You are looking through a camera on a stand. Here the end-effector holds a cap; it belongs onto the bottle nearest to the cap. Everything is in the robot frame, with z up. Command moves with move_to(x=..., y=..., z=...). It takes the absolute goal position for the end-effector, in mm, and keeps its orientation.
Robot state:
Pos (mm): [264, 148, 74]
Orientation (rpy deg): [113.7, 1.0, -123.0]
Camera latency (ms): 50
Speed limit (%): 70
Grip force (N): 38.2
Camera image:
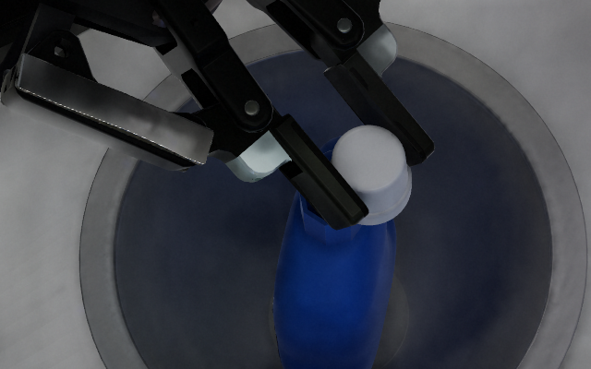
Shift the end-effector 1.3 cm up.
move_to(x=264, y=148, z=87)
